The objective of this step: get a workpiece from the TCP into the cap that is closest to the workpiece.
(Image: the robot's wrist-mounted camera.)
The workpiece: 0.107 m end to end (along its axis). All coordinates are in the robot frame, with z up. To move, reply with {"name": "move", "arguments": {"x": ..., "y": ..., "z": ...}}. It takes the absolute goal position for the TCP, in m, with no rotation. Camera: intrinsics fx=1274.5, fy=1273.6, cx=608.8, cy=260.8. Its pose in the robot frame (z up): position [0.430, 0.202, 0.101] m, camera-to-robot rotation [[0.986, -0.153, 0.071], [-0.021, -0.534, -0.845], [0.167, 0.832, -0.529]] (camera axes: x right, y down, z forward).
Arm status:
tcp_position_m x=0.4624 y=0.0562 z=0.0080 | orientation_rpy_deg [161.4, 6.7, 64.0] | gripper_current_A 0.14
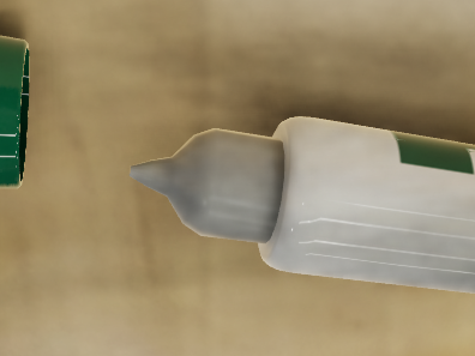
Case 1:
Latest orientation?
[161.4, 6.7, 64.0]

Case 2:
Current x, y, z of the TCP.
x=0.4624 y=0.0562 z=0.0080
